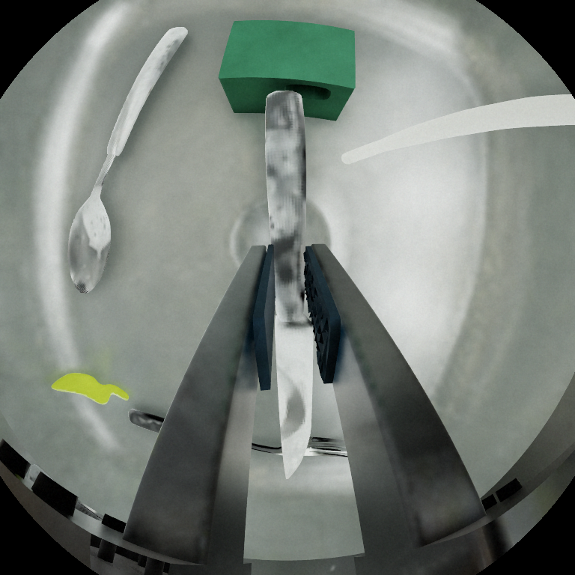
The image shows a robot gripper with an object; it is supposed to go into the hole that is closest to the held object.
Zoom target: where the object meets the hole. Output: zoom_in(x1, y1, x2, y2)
zoom_in(200, 60, 360, 220)
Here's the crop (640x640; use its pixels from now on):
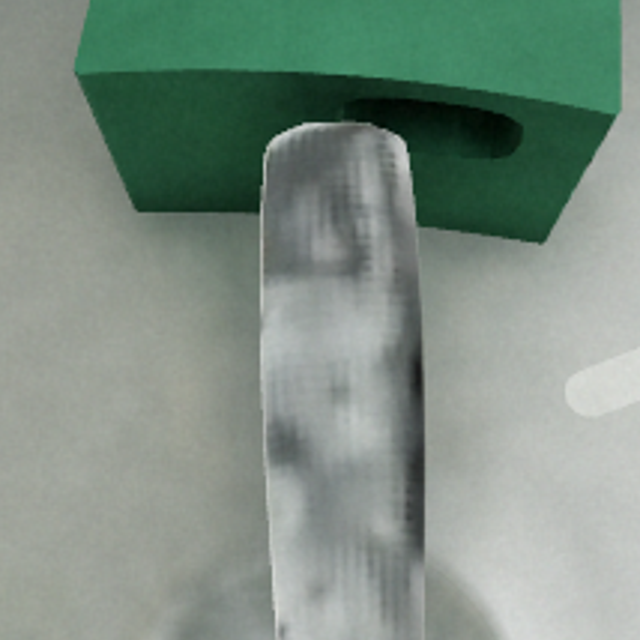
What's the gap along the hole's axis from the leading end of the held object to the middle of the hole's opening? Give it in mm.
3.1 mm
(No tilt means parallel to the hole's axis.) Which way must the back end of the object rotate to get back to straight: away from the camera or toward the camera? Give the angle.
Away from the camera, 4°
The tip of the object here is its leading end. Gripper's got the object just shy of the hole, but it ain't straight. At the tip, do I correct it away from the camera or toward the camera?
Toward
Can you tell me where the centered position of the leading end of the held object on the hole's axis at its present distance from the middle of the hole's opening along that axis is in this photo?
(427, 149)
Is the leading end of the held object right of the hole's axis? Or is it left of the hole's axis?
left
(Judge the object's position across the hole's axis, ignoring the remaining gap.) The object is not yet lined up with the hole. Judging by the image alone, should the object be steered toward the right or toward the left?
Toward the right
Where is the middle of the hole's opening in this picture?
(429, 128)
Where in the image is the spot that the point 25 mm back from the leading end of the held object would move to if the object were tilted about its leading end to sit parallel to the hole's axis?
(314, 323)
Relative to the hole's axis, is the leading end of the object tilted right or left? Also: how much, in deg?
6 degrees left
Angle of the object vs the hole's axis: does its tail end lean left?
no
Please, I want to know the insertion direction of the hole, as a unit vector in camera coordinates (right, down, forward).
[0.09, -0.96, -0.25]
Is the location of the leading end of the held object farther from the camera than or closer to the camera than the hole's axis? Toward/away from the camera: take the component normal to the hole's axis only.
closer
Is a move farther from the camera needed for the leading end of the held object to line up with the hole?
yes
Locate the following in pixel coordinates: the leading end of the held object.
(336, 132)
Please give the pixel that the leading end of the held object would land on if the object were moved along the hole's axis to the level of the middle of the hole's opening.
(338, 110)
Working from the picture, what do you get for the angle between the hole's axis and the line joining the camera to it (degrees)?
57
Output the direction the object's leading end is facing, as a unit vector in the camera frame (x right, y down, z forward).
[-0.02, -0.98, -0.19]
